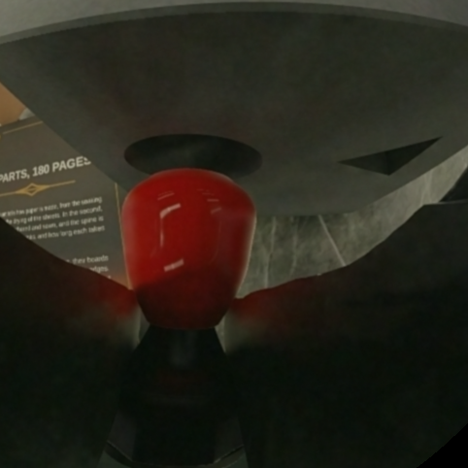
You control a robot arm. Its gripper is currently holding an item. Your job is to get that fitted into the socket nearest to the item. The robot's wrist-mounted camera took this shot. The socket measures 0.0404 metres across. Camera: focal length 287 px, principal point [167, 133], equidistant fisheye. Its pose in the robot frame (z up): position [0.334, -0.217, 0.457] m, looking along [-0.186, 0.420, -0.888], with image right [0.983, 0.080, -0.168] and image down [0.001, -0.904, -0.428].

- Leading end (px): [190, 180]
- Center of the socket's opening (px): [193, 163]
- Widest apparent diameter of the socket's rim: 139 px
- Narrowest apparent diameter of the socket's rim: 48 px
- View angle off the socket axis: 71 degrees
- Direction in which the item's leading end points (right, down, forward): [0.07, -0.86, 0.50]
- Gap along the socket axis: 4 mm
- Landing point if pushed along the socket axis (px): [191, 166]
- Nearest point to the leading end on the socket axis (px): [192, 178]

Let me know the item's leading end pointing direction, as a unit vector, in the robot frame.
[-0.02, 1.00, -0.09]

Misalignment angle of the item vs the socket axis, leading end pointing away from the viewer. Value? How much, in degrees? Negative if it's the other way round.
5

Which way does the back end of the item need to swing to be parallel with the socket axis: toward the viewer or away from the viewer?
Away

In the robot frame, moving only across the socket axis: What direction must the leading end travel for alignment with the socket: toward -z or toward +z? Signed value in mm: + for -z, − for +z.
-3

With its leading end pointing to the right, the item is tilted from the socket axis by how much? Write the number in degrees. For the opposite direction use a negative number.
-1

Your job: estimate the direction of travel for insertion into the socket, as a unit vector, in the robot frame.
[0.00, 1.00, 0.00]

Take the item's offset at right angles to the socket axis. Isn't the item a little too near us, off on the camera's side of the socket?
No

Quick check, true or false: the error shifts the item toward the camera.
False
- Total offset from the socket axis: 3 mm
